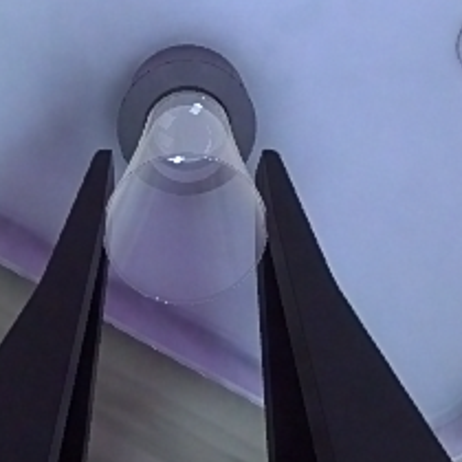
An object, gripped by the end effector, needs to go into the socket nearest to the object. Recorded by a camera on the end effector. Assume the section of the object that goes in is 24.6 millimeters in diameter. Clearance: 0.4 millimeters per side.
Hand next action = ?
Swing the object's back end 5° nearer to the camera, pivoting on its leading end. Then guide it straight in.
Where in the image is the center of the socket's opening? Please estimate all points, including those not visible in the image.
x=187, y=128
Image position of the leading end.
x=187, y=128
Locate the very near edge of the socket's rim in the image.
x=186, y=85
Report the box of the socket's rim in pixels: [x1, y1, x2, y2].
[143, 85, 230, 170]
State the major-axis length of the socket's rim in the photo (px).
88
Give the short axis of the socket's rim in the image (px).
85
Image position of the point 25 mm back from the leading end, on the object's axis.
x=186, y=166
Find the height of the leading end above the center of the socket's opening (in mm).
1.4
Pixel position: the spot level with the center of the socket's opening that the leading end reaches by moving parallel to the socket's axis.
x=187, y=127
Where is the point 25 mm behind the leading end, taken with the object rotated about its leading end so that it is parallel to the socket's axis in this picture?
x=188, y=157
